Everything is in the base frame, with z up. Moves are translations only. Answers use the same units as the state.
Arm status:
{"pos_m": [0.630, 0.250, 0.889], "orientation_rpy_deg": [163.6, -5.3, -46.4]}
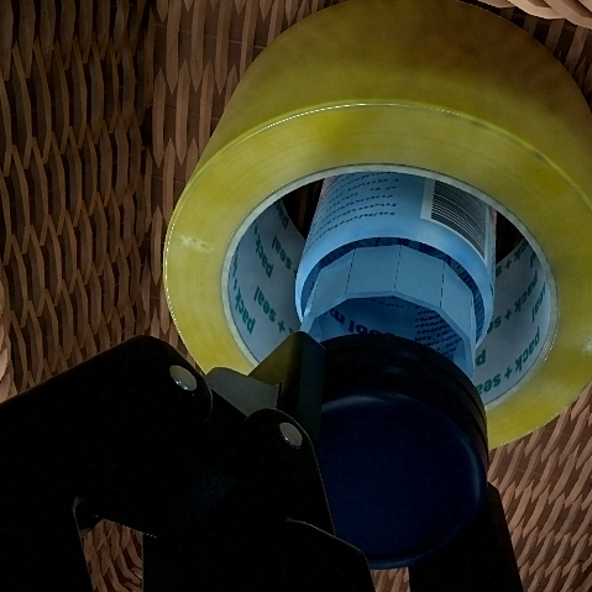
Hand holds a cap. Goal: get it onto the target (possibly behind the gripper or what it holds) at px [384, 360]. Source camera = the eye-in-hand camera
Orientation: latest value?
[163.6, -5.3, -46.4]
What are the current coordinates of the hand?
[0.630, 0.250, 0.889]
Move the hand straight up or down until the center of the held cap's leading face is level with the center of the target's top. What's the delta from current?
[0.000, 0.000, -0.019]
